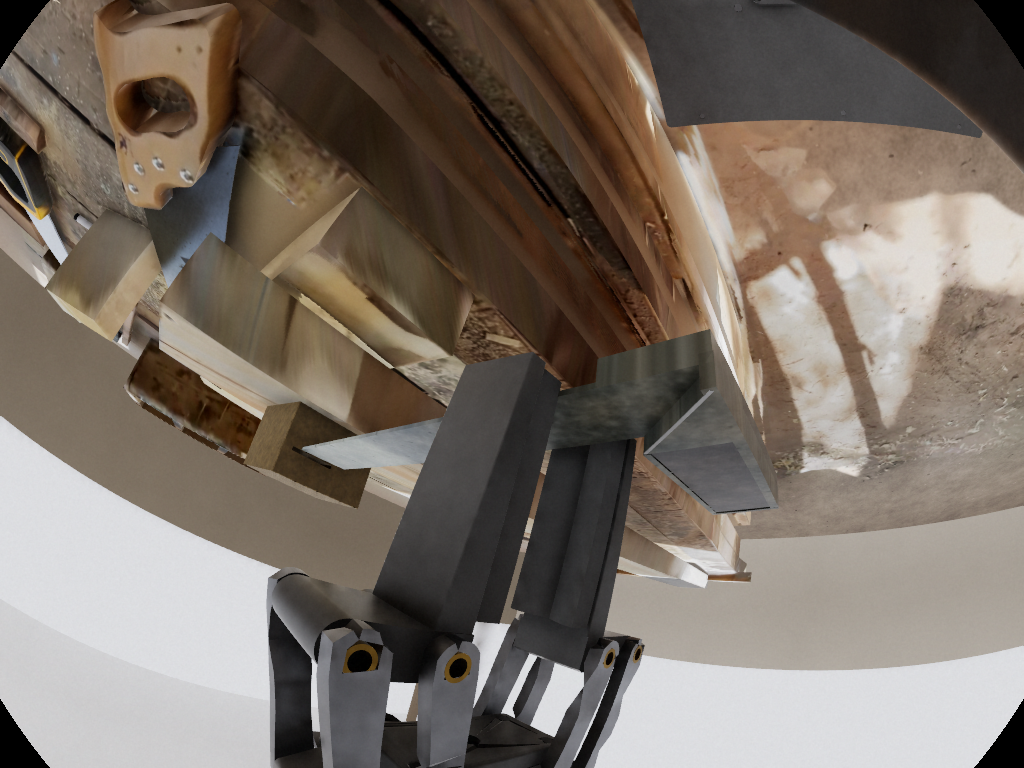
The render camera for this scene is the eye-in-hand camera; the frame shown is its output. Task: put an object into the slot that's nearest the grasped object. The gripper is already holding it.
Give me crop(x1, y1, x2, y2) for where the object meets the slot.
crop(250, 350, 450, 550)
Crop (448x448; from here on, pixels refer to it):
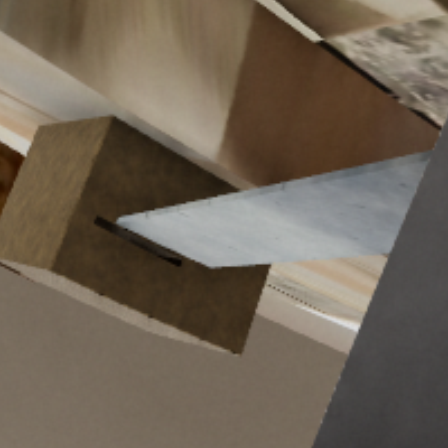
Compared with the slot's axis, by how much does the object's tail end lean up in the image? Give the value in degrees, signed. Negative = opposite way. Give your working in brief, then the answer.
Leading end at (165, 243)
50 mm back along its center line: (259, 231)
If it were straight, that would be at (280, 255)
The difference has a component of 21.8 px up in the image
At about 4.95 px/mm, that's 21.8 / 4.95 = 4.4 mm
Its tail end leans asin(4.4 / 50) = 5° that way, so its leading end points down in the image
=> 5
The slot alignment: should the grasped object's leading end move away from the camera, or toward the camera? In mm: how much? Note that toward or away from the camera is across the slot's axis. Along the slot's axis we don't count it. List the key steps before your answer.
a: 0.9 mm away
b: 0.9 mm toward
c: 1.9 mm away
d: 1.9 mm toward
Leading end at (165, 243), slot at (139, 242)
Gap along the axis ≈ 18.0 mm
Pushed straight in, it lands at (133, 239)
Its miss has a component of 6.4 px toward the camera
Scale that way ≈ 3.33 px/mm
Offset = 6.4 / 3.33 = 1.9 mm
=> c
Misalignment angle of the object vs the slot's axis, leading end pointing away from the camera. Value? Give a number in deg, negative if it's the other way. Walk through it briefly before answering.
Leading end at (165, 243)
50 mm back along its center line: (259, 231)
If it were straight, that would be at (280, 255)
The difference has a component of 21.8 px toward the camera
At about 4.02 px/mm, that's 21.8 / 4.02 = 5.4 mm
Its tail end leans asin(5.4 / 50) = 6° that way, so its leading end points away from the camera
=> 6
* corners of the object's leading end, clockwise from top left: (118, 217), (212, 262), (210, 267), (115, 223)
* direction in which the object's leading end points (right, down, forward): [-0.75, 0.20, 0.64]
